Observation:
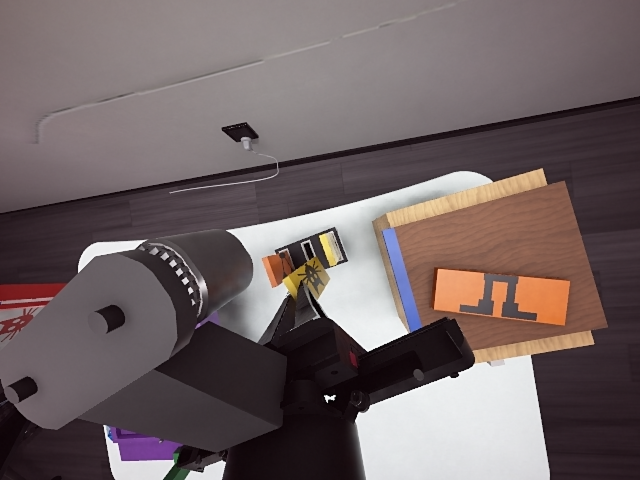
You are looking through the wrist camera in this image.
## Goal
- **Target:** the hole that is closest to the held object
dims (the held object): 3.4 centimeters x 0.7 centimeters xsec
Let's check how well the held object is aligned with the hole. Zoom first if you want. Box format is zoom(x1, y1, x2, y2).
zoom(260, 220, 360, 320)
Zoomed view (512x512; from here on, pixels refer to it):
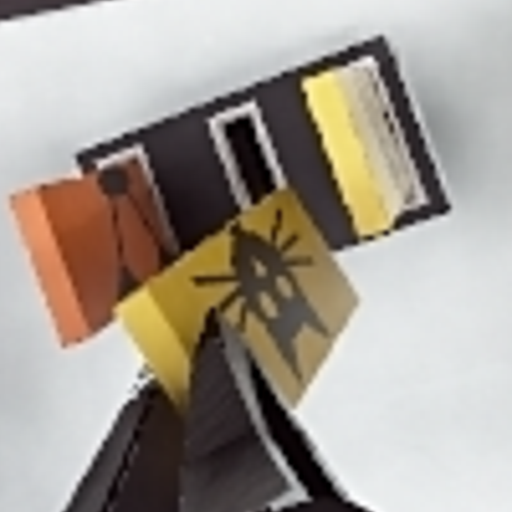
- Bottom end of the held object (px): (313, 249)
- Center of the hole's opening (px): (257, 182)
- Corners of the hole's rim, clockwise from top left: (215, 123), (250, 109), (300, 241), (264, 254)
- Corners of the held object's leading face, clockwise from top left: (265, 197), (288, 183), (362, 301), (338, 314)
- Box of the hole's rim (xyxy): [215, 109, 300, 254]
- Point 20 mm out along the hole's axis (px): (241, 190)
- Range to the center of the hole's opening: 27.7 cm
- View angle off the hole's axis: 12.7 deg
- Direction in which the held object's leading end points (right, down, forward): [0.23, -0.10, 0.97]
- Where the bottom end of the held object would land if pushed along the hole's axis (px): (325, 235)
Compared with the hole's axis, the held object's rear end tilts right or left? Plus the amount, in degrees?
Left, 4.8 deg
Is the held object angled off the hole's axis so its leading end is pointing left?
No
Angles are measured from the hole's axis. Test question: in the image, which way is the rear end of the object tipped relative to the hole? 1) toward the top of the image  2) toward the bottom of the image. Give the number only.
2
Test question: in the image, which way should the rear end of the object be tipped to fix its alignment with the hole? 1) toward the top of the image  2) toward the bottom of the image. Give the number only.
1
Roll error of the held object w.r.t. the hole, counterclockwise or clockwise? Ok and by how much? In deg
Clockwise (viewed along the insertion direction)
Counterclockwise, 11.2 deg
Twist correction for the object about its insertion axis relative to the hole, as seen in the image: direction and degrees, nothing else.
clockwise 11.2°
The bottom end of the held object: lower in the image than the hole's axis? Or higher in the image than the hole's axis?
Lower
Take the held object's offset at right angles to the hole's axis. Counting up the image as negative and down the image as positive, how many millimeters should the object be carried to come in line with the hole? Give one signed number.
-14.0 mm
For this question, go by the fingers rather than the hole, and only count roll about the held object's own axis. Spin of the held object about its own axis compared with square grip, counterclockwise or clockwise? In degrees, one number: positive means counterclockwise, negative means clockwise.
-0.2
